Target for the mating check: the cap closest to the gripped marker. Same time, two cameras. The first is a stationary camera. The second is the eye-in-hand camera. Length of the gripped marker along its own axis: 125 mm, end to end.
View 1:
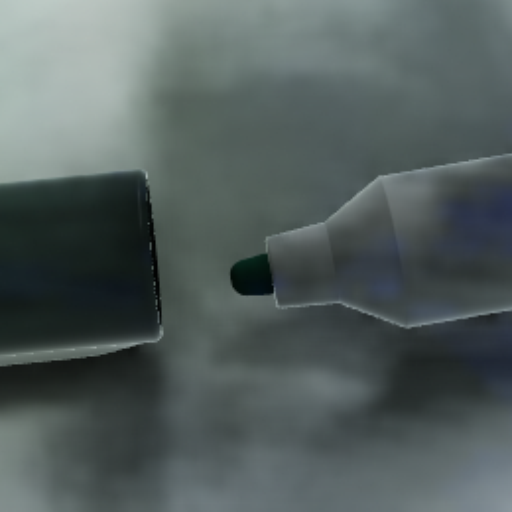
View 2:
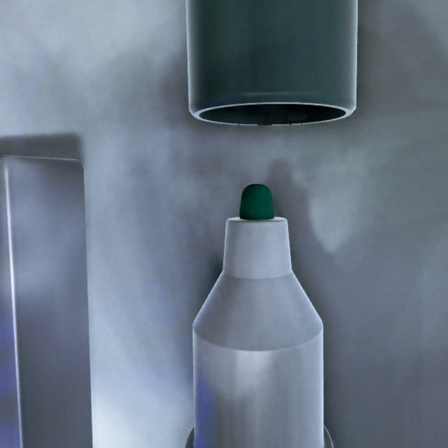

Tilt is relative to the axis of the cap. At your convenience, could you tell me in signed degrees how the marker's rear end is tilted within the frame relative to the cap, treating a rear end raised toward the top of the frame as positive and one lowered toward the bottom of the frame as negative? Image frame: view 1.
+4.0°
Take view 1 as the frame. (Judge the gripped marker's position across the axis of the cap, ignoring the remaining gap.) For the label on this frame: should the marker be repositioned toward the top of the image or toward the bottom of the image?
Top
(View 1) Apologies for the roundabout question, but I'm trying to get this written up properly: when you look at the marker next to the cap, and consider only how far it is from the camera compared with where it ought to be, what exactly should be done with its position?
Move it farther from the camera
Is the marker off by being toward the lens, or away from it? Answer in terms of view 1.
Toward the lens, 0.8 mm.
